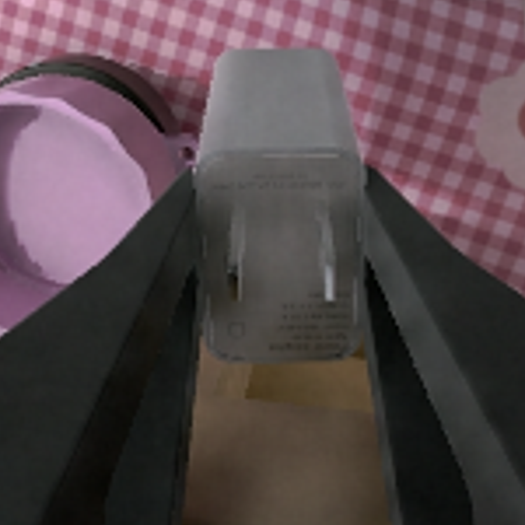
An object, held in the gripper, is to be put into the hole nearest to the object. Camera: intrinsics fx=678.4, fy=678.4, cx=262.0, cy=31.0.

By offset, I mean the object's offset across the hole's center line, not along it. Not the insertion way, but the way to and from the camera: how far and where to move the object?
3.2 mm farther from the camera
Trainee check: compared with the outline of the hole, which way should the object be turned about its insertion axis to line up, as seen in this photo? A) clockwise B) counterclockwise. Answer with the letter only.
A
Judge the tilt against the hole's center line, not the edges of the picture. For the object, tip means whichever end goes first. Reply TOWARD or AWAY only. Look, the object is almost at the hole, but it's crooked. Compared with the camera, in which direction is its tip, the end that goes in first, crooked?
AWAY
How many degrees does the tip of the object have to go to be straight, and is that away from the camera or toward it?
9°, toward the camera
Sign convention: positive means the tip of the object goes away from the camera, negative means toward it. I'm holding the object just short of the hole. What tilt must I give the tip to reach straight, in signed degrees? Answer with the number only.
-9
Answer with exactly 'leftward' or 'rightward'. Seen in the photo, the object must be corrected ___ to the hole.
rightward
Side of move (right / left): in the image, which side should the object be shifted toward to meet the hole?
Right
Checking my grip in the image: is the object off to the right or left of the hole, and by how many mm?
Left, 5.6 mm
